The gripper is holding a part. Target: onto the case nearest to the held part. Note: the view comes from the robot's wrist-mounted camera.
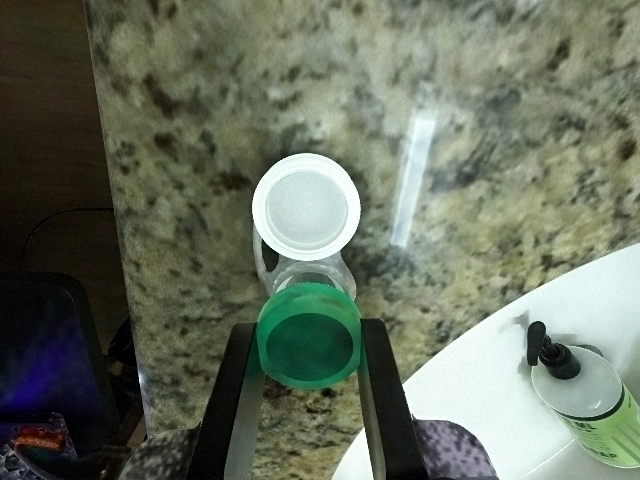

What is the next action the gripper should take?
It's lined up and straight, so guide it straight on.
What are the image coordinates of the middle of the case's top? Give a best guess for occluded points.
(310, 304)
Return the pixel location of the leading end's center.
(310, 327)
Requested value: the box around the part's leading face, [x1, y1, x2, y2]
[258, 282, 361, 366]
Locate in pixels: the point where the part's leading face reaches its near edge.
(311, 282)
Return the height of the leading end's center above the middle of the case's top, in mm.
11.5
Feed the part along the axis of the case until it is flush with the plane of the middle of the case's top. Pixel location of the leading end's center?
(310, 304)
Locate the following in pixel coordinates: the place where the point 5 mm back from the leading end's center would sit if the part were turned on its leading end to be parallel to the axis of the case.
(309, 338)
